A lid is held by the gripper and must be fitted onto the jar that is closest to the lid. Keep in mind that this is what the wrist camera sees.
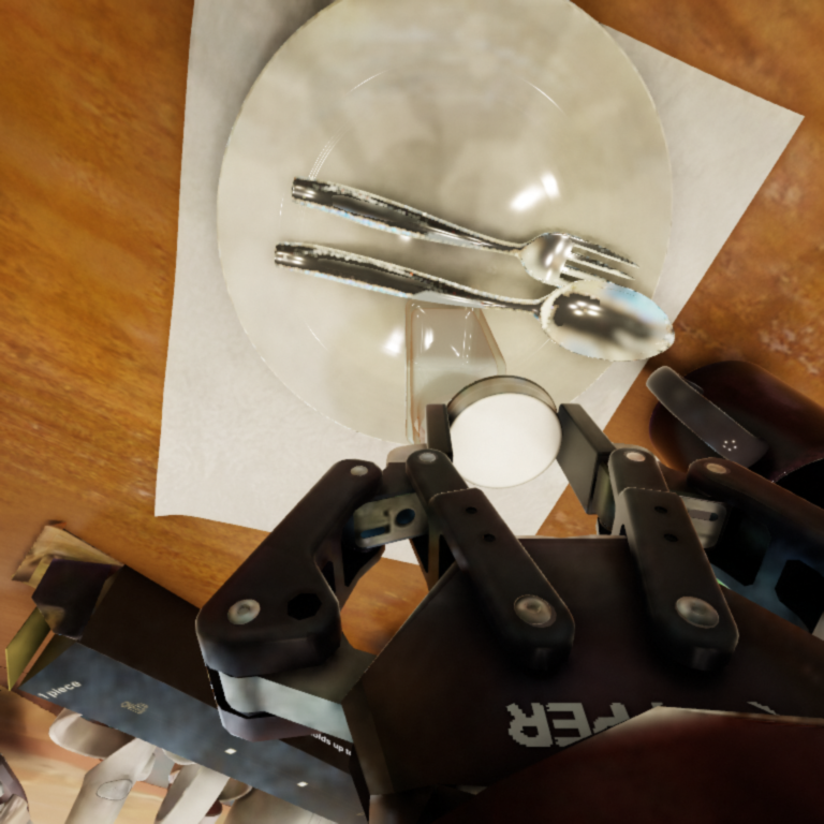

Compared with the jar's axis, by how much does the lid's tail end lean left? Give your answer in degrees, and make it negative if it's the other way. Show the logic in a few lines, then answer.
Leading end at (498, 426)
10 mm back along its center line: (502, 442)
If it were straight, that would be at (503, 441)
The difference has a component of 0.1 px left
At about 2.86 px/mm, that's 0.1 / 2.86 = 0.0 mm
Its tail end leans asin(0.0 / 10) = 0° that way
Final answer: 0
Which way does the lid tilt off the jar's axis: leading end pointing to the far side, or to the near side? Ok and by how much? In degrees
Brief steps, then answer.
If it were straight, the lid would be seen about 34° from end-on
It's seen about 34° from end-on
Its tail end leans 34 - 34 = 0°
Final answer: 0°
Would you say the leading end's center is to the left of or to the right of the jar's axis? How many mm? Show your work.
Leading end at (498, 426), jar at (460, 434)
Gap along the axis ≈ 6.3 mm
Pushed straight on, it lands at (495, 417)
Its miss has a component of 37.9 px right
Scale that way ≈ 2.6 px/mm
Offset = 37.9 / 2.6 = 14.6 mm
Final answer: 14.6 mm right
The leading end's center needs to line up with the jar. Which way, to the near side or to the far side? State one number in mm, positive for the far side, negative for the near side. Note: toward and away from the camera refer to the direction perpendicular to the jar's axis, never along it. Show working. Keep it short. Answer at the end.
Leading end at (498, 426), jar at (460, 434)
Gap along the axis ≈ 6.3 mm
Pushed straight on, it lands at (495, 417)
Its miss has a component of 7.4 px to the near side
Scale that way ≈ 2.15 px/mm
Offset = 7.4 / 2.15 = 3.4 mm
Final answer: 3.4
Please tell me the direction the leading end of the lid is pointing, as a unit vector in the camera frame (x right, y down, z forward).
[-0.01, -0.51, 0.86]
